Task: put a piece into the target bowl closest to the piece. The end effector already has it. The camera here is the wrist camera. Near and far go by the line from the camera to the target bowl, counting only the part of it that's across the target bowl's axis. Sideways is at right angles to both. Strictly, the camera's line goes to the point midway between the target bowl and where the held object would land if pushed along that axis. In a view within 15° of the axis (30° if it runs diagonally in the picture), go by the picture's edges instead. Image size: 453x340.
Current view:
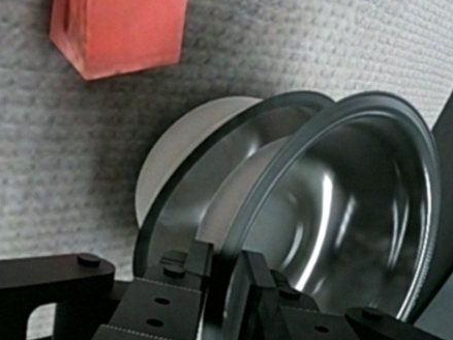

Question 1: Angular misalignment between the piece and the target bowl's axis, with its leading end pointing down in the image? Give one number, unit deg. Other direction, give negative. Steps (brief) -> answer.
Leading end at (265, 236)
30 mm back along its center line: (320, 262)
If it were straight, that would be at (316, 283)
The difference has a component of 18.4 px up in the image
At about 2.61 px/mm, that's 18.4 / 2.61 = 7.0 mm
Its rear end leans asin(7.0 / 30) = 13° that way, so its leading end points down in the image
Answer: 13
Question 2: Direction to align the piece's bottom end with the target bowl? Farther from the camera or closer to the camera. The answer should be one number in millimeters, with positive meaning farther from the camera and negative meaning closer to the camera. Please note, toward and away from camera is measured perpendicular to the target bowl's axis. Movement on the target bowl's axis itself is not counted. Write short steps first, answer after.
Leading end at (265, 236), target bowl at (252, 212)
Gap along the axis ≈ 26.4 mm
Pushed straight in, it lands at (226, 199)
Its miss has a component of 27.5 px closer to the camera
Scale that way ≈ 1.09 px/mm
Offset = 27.5 / 1.09 = 25.2 mm
Answer: 25.2
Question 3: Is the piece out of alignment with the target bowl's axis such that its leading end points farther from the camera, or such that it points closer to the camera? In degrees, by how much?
Farther, 16°
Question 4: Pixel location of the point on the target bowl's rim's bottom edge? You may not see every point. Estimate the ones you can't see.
(168, 298)
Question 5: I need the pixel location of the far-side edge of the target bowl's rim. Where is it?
(286, 246)
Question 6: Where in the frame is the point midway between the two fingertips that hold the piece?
(220, 284)
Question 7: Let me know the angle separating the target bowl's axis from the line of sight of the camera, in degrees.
61°
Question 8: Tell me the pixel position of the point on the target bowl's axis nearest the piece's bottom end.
(288, 246)
